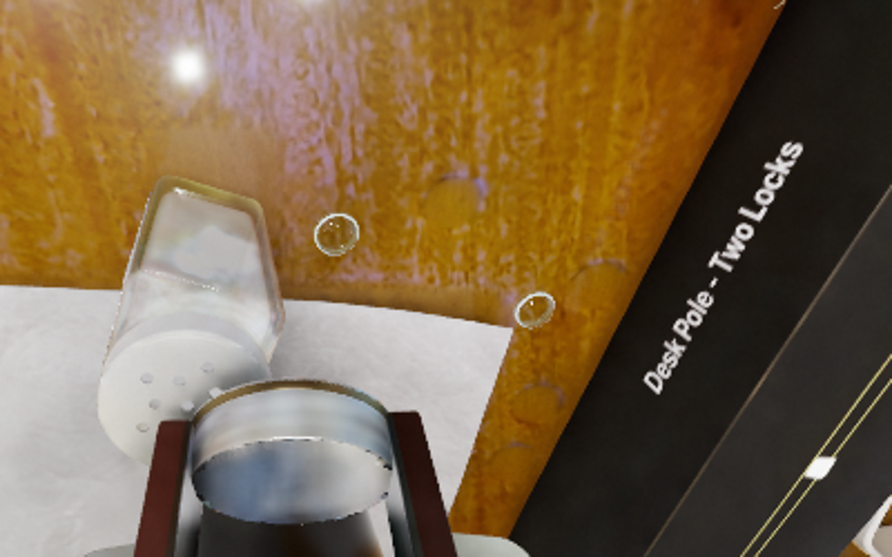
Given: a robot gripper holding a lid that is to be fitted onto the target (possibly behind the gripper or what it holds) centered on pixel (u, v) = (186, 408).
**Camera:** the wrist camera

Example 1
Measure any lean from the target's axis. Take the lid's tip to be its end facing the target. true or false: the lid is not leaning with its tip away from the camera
true
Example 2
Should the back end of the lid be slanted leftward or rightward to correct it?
It should be slanted rightward.
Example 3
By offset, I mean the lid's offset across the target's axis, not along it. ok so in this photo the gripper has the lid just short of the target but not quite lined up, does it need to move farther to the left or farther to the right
farther to the left
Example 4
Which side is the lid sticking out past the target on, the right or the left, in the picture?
right
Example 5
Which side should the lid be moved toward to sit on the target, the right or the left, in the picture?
left
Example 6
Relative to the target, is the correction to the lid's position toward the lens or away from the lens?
Toward the lens
